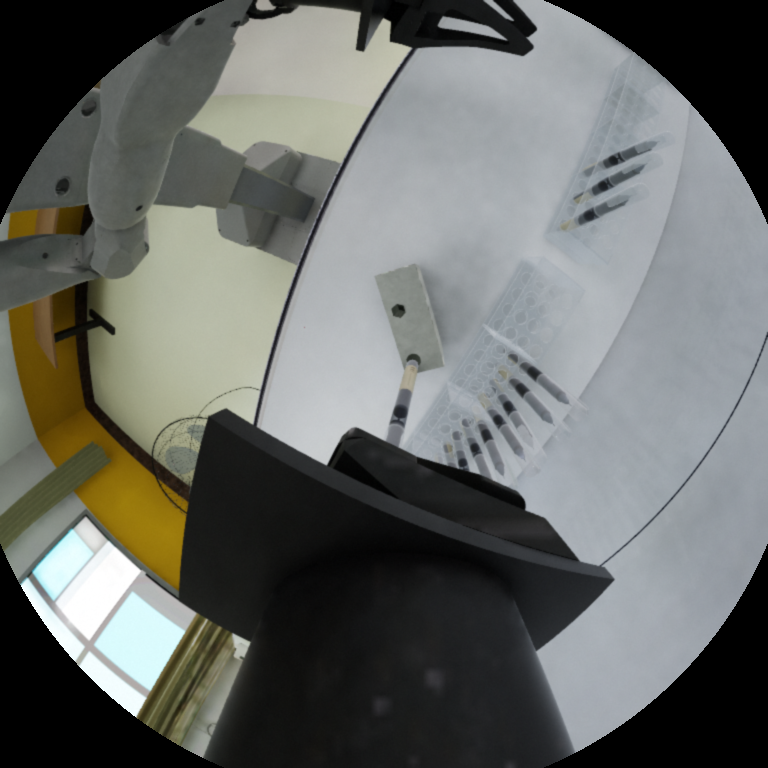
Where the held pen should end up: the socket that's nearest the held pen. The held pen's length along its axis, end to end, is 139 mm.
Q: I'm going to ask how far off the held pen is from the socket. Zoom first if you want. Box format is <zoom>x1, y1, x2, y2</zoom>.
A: <zoom>360, 320, 460, 420</zoom>
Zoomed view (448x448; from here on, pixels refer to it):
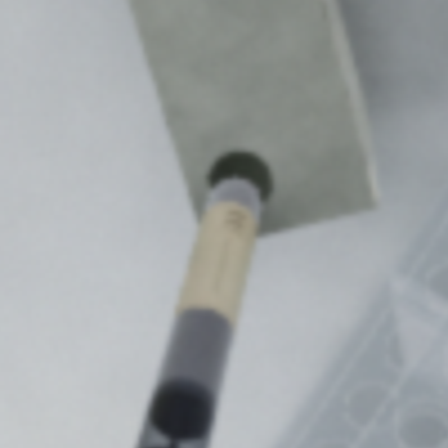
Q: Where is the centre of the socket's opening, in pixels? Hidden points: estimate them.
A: [240, 181]
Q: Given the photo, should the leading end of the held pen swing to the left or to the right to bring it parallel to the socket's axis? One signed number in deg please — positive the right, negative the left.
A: -1
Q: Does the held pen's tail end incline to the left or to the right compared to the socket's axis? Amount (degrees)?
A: left, 1°
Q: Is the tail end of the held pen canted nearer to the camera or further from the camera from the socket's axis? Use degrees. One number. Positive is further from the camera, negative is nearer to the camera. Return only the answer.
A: 11
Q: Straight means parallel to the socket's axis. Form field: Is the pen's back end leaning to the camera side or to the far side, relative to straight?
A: The back end leans 11° to the far side.
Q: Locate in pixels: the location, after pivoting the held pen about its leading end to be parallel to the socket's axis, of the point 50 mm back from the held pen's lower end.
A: [211, 304]
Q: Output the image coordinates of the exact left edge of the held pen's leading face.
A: [212, 191]
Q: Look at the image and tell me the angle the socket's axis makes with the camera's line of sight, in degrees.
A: 18°
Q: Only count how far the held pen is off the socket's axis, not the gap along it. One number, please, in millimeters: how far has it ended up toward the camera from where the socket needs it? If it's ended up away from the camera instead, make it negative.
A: -2.3 mm
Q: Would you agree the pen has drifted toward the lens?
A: No
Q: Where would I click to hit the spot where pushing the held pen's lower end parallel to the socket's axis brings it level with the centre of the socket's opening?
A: [237, 193]
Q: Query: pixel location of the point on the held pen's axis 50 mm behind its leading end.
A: [196, 358]
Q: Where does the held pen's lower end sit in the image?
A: [236, 197]
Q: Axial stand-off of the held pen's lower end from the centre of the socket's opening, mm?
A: Unclear from this far: about 0 to 9 mm. A closer look would settle it.
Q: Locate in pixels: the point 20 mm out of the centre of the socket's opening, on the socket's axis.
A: [231, 217]
